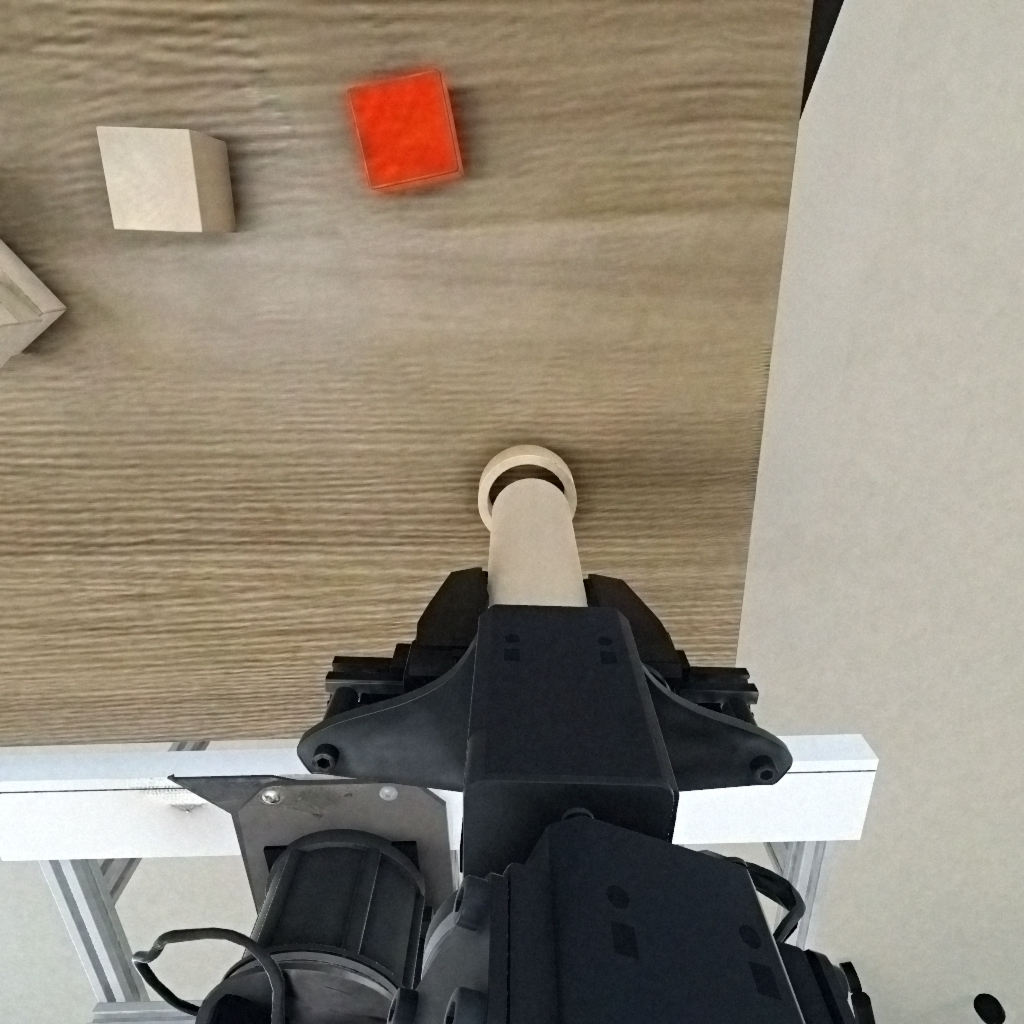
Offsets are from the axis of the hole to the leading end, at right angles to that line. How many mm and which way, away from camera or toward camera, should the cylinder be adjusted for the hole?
5.3 mm away from the camera.
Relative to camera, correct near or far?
Far
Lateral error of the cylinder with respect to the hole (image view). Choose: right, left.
Right
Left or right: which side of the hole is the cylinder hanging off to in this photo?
right
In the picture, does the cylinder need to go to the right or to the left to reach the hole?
It needs to go to the left.
